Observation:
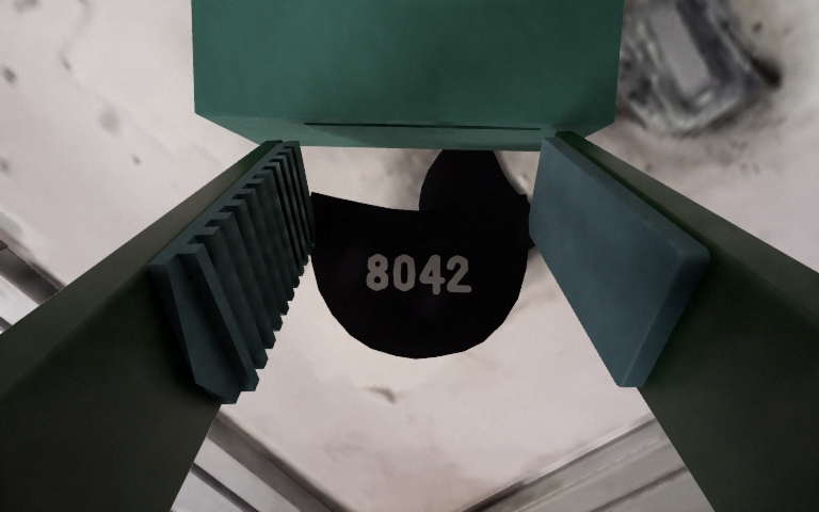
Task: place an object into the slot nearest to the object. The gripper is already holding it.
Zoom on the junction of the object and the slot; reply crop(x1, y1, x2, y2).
crop(150, 0, 650, 500)
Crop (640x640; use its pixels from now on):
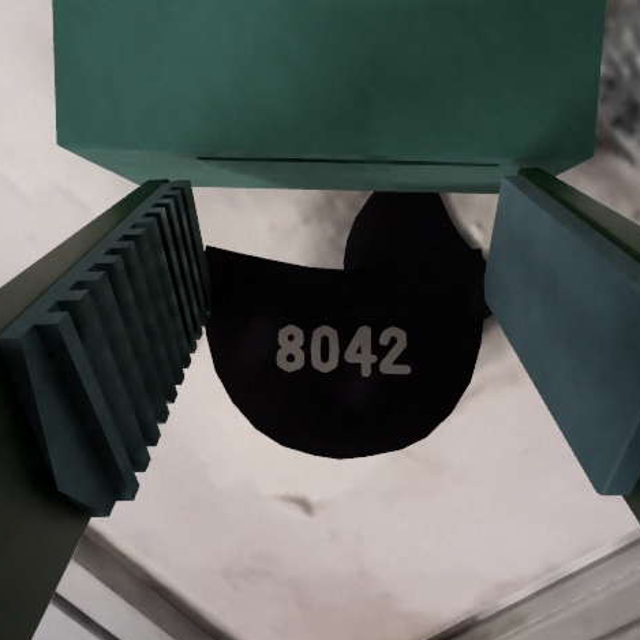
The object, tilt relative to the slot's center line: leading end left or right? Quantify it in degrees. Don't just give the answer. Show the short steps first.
Leading end at (343,245)
30 mm back along its center line: (339,403)
If it were straight, that would be at (338,398)
The difference has a component of 0.6 px right
At about 5.21 px/mm, that's 0.6 / 5.21 = 0.1 mm
Its rear end leans asin(0.1 / 30) = 0° that way
Answer: 0°
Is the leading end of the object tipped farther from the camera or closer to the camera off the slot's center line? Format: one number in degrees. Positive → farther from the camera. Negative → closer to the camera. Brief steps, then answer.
If it were straight, the object would be seen about 85° from end-on
It's seen about 76° from end-on
Its rear end leans 85 - 76 = 9° closer to the camera, so its leading end points farther from the camera
Answer: 9
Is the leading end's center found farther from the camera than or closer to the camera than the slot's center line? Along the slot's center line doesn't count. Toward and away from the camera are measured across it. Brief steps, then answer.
Leading end at (343,245), slot at (347,161)
Gap along the axis ≈ 14.4 mm
Pushed straight in, it lands at (345,167)
Its miss has a component of 6.2 px farther from the camera
Scale that way ≈ 1.44 px/mm
Offset = 6.2 / 1.44 = 4.3 mm
Answer: Farther
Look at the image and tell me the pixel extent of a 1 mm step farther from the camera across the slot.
1.5
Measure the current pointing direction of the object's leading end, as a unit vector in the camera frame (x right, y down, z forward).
[0.03, -1.00, 0.07]
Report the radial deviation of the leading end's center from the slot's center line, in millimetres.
4.3
